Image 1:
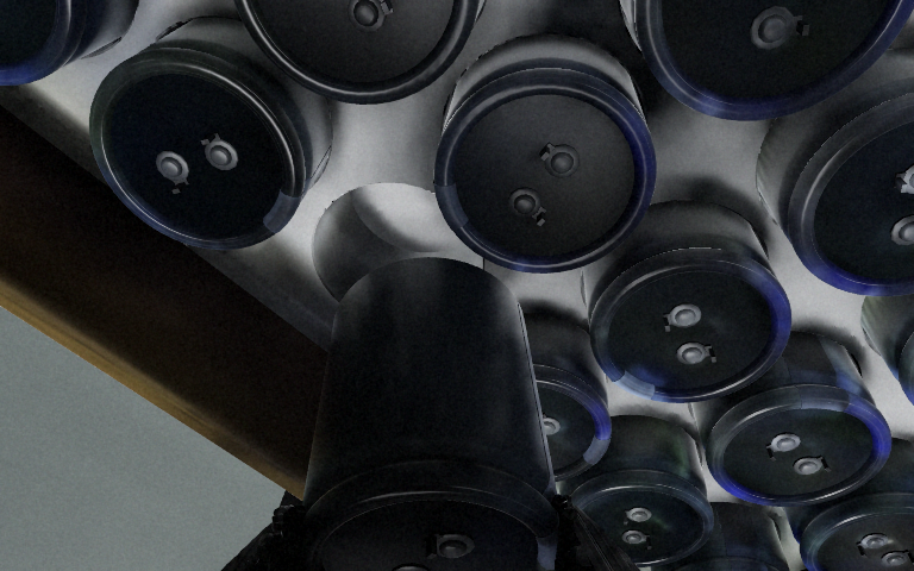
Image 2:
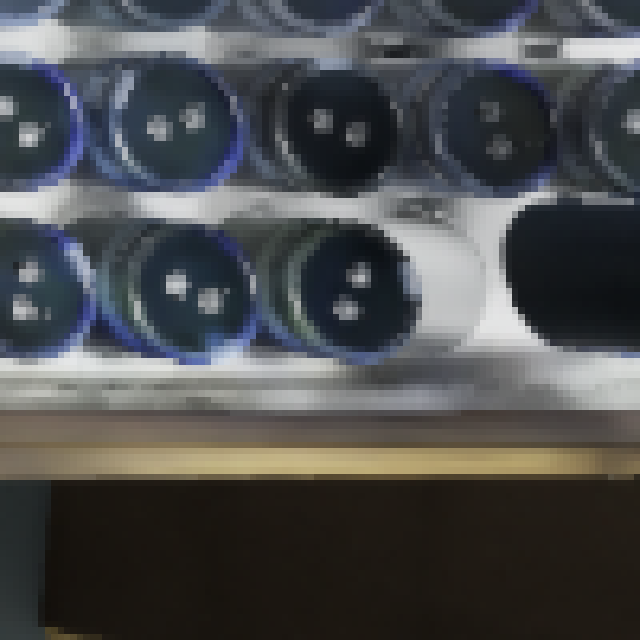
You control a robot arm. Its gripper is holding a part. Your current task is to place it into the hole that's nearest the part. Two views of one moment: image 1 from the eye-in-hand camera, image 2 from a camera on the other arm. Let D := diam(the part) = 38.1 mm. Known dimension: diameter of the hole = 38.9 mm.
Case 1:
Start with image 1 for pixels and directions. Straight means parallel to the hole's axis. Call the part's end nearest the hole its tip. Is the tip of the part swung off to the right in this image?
No.

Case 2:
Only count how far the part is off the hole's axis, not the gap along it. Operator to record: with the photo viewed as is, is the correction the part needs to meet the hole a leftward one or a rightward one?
Leftward

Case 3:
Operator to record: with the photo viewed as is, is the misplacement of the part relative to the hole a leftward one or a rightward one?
Rightward

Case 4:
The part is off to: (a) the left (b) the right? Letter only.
b
